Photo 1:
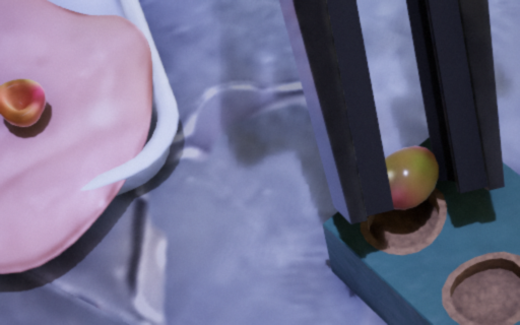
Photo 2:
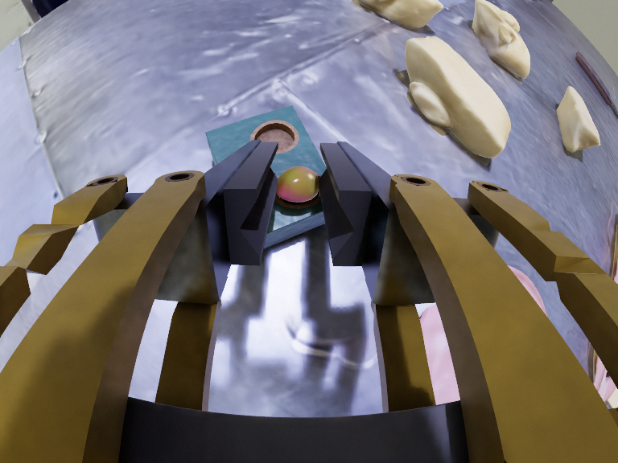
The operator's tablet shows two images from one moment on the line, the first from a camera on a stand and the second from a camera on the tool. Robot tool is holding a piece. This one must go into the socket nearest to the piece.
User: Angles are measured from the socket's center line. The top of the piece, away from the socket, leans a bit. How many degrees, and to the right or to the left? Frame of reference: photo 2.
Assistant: 7.8° to the right
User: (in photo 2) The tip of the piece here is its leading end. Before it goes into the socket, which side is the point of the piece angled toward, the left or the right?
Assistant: It's angled toward the left.
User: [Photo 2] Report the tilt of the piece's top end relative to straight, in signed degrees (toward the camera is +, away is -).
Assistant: -5.6°
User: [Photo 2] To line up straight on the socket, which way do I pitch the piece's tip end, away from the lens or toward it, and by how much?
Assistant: Away from the lens, 5.6°
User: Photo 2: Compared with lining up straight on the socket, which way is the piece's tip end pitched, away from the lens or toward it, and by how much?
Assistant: Toward the lens, 5.6°
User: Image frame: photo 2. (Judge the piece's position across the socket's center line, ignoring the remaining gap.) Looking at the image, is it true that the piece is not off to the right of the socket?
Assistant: Yes
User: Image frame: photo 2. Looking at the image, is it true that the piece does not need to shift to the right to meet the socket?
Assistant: No
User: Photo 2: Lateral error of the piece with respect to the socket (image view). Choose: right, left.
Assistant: Left
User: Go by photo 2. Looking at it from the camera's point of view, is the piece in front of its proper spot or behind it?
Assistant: front
